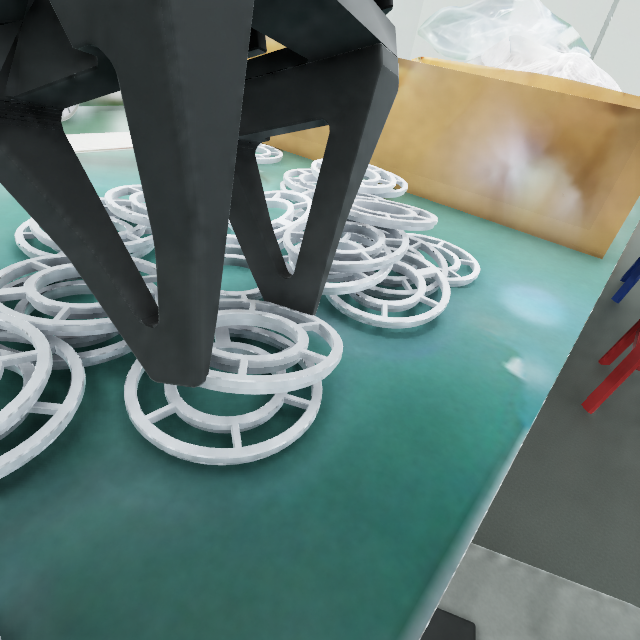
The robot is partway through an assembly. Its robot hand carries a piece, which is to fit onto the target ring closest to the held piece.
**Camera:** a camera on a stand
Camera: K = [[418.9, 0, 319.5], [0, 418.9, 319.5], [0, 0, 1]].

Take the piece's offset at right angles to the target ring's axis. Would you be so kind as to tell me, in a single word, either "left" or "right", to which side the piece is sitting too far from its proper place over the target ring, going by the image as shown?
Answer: right

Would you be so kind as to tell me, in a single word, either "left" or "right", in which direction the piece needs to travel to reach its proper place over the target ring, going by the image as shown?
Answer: left

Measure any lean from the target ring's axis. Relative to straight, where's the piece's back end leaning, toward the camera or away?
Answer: It's leaning away from the camera.

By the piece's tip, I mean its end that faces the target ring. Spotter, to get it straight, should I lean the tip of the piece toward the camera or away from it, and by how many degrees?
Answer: Away from the camera, 12°

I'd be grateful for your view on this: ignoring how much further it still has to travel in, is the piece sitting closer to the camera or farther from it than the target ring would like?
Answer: farther

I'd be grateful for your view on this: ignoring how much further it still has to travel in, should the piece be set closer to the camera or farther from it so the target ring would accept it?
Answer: closer

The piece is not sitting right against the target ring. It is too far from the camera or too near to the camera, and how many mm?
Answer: Too far from the camera, by 5.1 mm.
